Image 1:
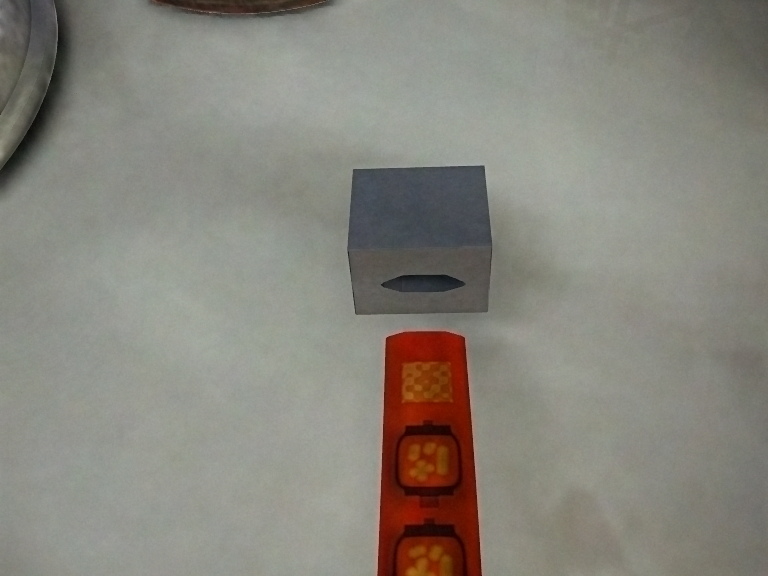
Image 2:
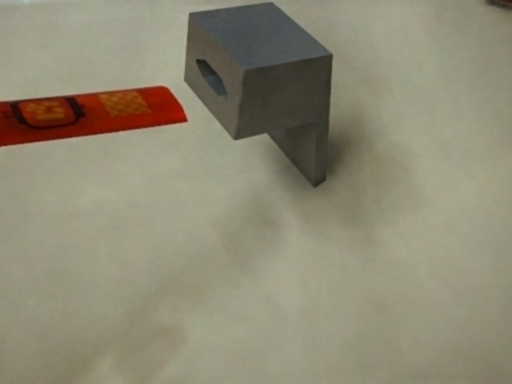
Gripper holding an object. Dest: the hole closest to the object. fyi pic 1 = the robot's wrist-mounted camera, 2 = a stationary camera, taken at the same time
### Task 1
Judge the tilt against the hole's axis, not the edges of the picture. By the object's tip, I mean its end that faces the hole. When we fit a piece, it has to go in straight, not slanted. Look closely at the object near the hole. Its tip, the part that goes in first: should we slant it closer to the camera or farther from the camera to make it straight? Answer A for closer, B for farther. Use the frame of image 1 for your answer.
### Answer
A

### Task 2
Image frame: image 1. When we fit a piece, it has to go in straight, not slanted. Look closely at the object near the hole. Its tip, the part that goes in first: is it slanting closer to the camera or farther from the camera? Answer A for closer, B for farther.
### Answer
B

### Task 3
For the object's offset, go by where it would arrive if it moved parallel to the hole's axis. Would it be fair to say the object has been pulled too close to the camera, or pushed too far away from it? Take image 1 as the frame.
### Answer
pushed

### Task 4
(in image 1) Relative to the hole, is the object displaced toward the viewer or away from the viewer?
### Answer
Away from the viewer
